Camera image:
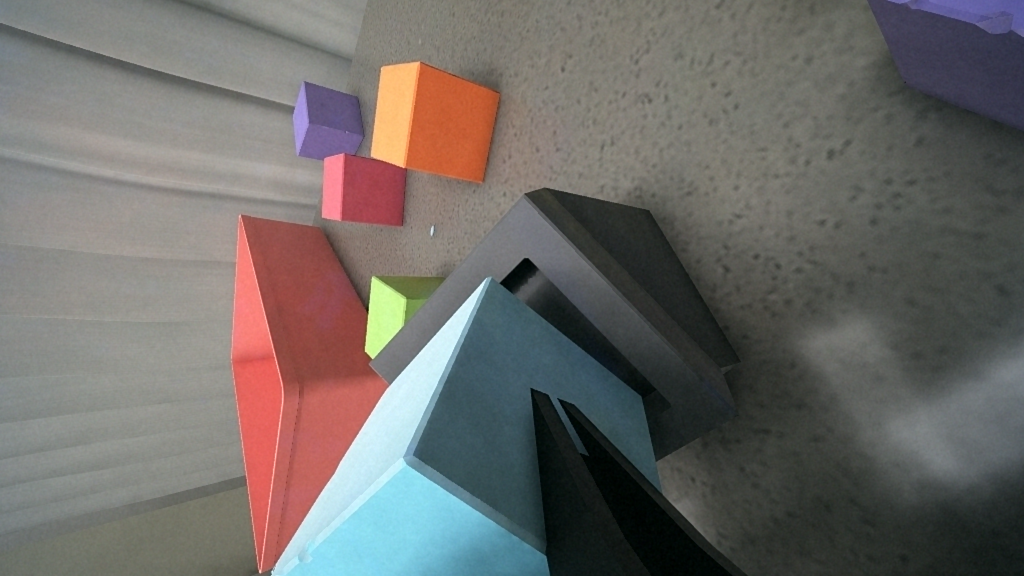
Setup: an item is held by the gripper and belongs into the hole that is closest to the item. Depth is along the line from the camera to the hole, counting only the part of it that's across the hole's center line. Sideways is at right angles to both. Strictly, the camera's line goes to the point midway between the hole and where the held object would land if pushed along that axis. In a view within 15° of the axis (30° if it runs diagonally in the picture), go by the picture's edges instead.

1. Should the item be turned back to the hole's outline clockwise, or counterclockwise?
clockwise

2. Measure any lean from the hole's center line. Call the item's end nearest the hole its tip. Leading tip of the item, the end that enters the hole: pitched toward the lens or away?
Toward the lens

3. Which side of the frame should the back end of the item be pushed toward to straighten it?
Left

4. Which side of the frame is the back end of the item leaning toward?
Right

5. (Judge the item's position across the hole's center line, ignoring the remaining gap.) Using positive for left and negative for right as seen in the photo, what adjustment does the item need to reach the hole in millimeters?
-5.2 mm
